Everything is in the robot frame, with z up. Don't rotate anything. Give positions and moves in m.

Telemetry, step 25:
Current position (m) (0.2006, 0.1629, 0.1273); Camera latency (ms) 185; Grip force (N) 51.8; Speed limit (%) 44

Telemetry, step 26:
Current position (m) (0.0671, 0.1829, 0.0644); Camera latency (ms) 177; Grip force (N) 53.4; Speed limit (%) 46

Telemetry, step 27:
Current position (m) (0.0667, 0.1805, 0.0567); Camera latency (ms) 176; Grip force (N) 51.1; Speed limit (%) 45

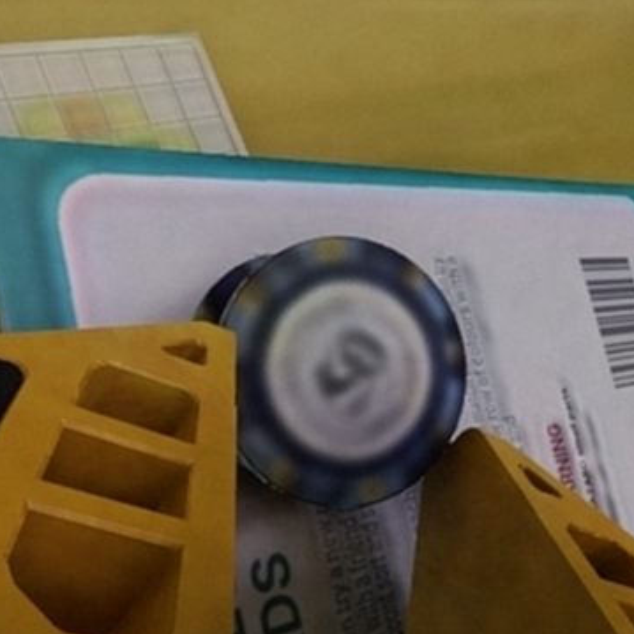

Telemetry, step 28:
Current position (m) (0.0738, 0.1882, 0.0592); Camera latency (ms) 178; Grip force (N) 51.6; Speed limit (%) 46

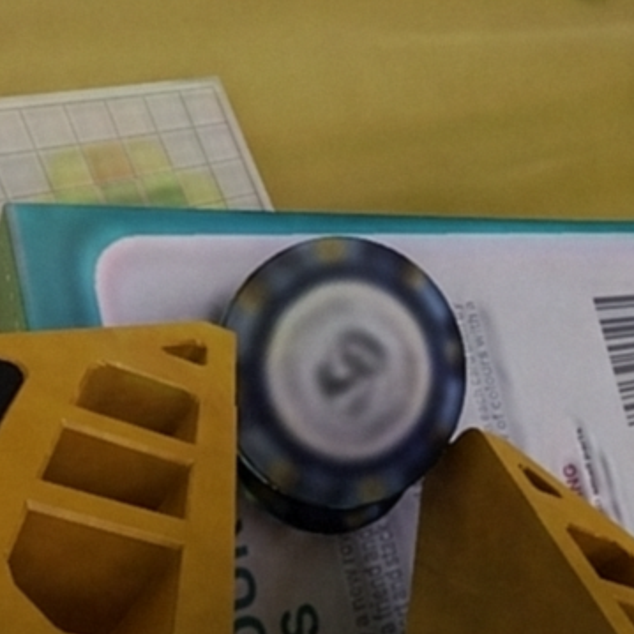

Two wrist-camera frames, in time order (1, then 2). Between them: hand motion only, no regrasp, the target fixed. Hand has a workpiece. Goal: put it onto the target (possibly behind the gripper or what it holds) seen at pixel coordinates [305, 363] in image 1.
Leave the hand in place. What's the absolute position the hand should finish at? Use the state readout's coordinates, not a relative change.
(0.0738, 0.1882, 0.0592)
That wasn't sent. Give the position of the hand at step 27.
(0.0667, 0.1805, 0.0567)
